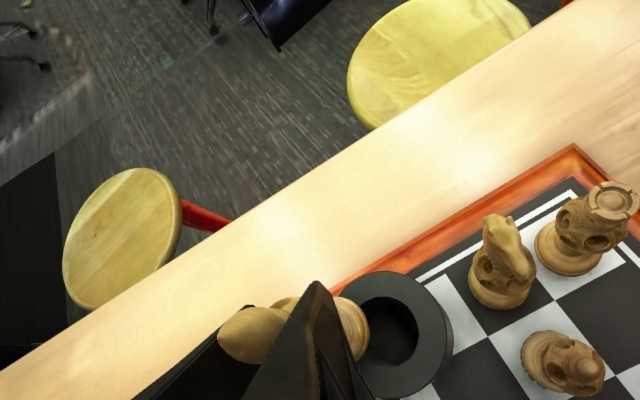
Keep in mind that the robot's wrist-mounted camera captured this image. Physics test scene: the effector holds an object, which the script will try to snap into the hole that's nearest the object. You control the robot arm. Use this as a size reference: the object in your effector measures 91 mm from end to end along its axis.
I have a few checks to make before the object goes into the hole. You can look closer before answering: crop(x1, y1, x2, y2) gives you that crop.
crop(130, 100, 430, 400)
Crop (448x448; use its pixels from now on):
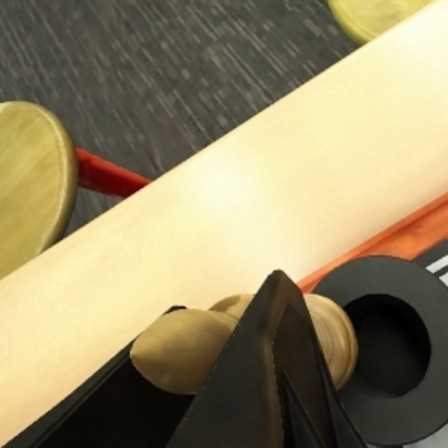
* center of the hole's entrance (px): (378, 345)
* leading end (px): (309, 345)
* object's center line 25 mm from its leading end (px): (279, 348)
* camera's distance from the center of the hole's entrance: 18.3 cm
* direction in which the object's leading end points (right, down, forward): [0.35, 0.29, 0.89]
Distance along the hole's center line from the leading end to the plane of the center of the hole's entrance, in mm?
Unclear from nearly end-on: probably 10 to 29 mm. A look from the side would settle it.
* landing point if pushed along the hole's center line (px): (322, 347)
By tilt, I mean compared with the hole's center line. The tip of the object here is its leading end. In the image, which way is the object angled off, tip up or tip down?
Tip up
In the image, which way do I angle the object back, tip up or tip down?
Tip down
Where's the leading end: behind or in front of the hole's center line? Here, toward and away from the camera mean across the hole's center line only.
behind
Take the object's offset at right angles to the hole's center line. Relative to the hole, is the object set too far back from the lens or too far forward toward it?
Too far back from the lens, 18.0 mm.
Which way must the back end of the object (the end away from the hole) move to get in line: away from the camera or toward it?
Away from the camera
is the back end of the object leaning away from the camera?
no
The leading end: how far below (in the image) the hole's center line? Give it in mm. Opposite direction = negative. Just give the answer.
3.2
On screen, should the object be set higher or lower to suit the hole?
higher
